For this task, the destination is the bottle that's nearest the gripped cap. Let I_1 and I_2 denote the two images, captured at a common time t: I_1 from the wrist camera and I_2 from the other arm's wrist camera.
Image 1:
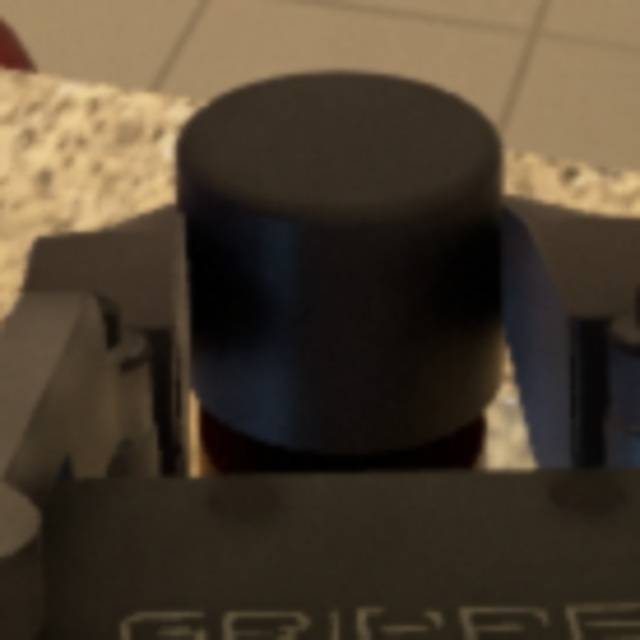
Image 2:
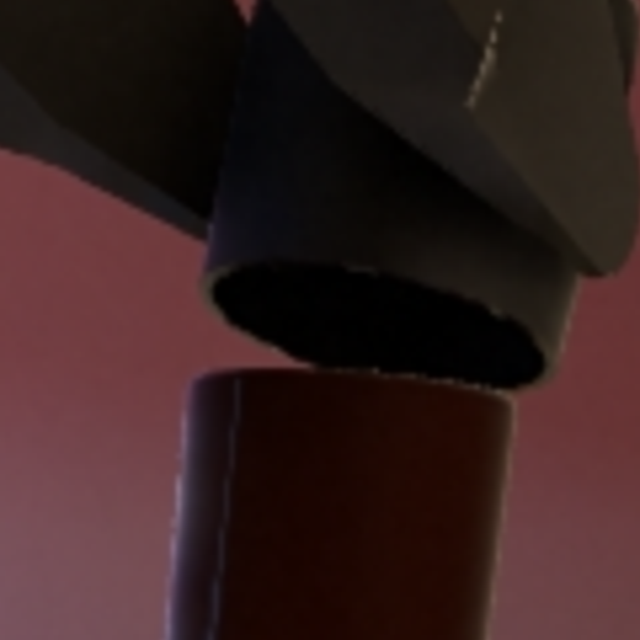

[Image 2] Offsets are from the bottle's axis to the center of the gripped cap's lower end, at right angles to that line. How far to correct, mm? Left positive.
1.7 mm

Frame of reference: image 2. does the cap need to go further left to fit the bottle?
yes

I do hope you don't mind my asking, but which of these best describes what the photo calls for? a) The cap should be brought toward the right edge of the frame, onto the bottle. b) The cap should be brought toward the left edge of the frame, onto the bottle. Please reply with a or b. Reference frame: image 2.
b

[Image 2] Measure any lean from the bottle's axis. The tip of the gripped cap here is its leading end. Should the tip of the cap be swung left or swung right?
It should be swung right.

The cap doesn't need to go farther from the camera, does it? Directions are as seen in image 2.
No, it doesn't.

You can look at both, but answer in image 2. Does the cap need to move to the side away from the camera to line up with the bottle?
No

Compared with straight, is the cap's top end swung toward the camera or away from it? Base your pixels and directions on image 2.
The top end is swung away from the camera.

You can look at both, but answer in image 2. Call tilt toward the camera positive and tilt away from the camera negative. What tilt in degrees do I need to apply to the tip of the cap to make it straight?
-8°

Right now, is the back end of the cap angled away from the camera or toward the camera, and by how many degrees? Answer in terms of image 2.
Away from the camera, 8 degrees
